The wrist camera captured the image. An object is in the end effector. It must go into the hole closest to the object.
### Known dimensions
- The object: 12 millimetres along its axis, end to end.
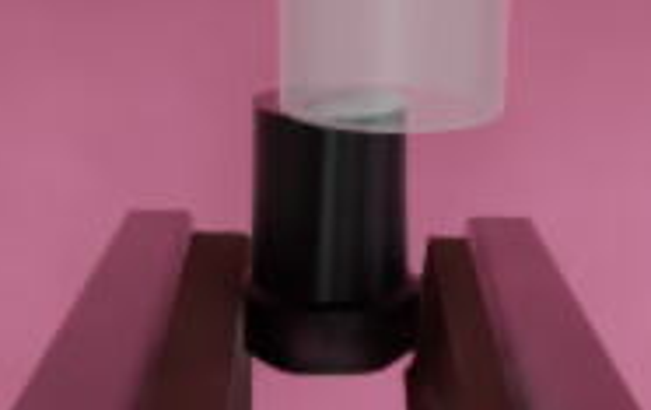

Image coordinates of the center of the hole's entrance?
[391, 106]

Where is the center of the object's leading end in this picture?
[329, 100]

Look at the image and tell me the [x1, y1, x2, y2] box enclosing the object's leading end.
[250, 84, 409, 118]

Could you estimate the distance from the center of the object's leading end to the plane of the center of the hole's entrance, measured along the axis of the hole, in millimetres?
0.4 mm

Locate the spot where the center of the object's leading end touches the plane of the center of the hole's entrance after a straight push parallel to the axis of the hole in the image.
[329, 92]

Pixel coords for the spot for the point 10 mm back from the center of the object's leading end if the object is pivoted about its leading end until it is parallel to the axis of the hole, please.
[328, 311]

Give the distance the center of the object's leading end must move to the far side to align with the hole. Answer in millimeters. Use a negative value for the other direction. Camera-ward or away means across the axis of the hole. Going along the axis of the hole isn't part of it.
-2.8

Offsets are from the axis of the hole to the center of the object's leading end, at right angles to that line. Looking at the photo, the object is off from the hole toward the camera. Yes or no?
No

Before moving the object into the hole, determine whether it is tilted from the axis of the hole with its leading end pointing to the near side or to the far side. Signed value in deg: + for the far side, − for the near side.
0
